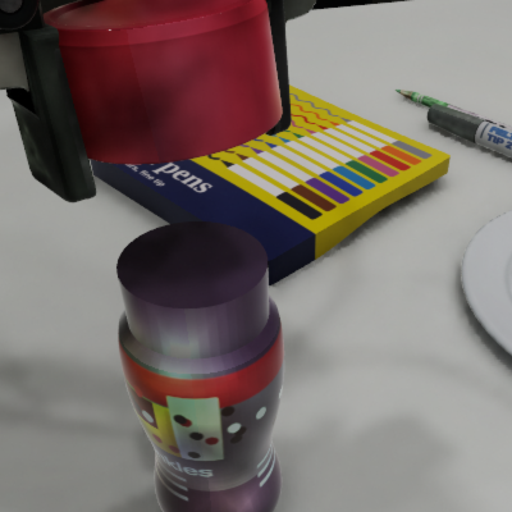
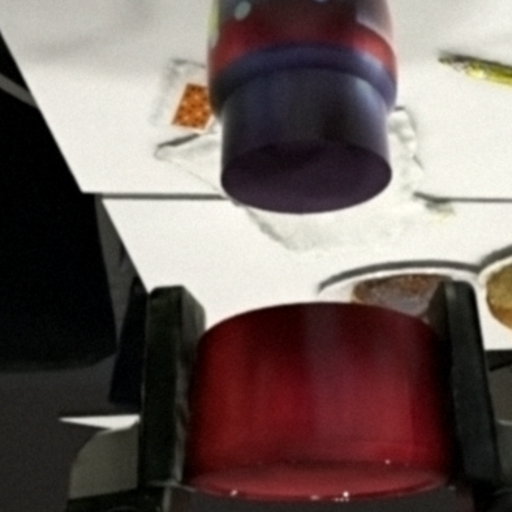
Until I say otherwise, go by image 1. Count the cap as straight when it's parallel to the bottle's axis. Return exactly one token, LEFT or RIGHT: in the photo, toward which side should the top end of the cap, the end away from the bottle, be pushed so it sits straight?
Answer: RIGHT
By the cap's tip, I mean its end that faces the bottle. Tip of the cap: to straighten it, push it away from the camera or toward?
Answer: Away
